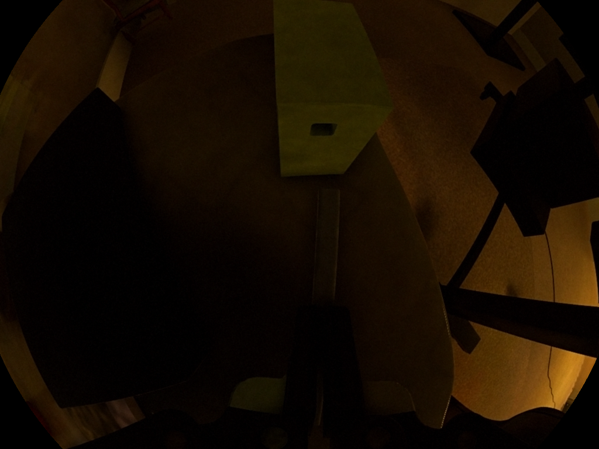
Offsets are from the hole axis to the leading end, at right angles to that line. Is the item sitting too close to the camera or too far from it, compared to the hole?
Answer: Too far
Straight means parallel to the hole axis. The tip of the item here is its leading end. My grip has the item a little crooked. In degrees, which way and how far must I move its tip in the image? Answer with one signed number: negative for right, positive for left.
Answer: 8°
